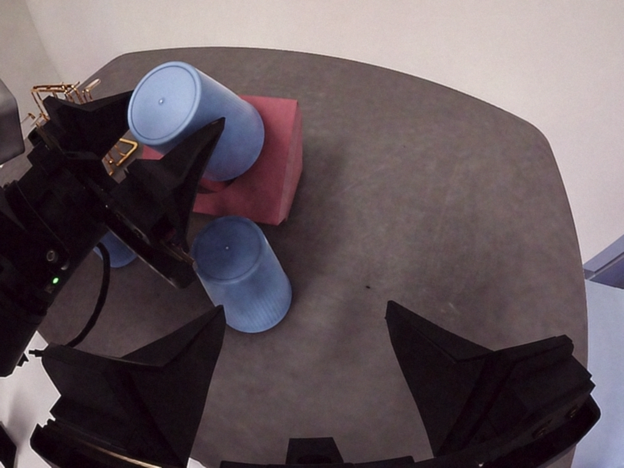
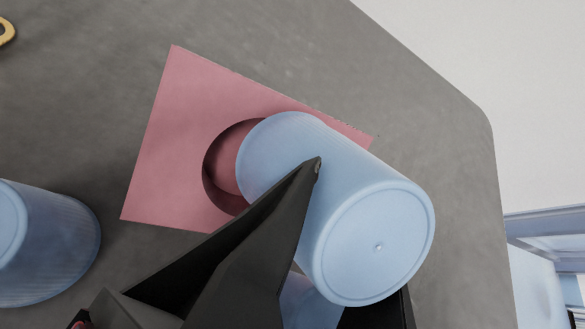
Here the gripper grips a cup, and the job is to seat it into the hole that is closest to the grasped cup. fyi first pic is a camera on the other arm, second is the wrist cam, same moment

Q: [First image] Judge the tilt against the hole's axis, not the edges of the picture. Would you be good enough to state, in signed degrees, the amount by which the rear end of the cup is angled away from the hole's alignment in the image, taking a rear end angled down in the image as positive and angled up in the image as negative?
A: -5°
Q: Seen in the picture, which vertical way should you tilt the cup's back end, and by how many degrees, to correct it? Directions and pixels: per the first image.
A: Down, 5°
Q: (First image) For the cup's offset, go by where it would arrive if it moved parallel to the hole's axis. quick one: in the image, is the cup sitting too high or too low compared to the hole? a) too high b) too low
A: a
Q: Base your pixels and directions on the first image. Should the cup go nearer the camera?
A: No
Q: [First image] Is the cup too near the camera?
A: Yes
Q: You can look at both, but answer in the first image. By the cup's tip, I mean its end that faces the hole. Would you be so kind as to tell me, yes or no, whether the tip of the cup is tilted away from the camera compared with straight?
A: No
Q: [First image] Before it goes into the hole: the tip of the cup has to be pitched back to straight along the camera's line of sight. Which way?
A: Away from the lens
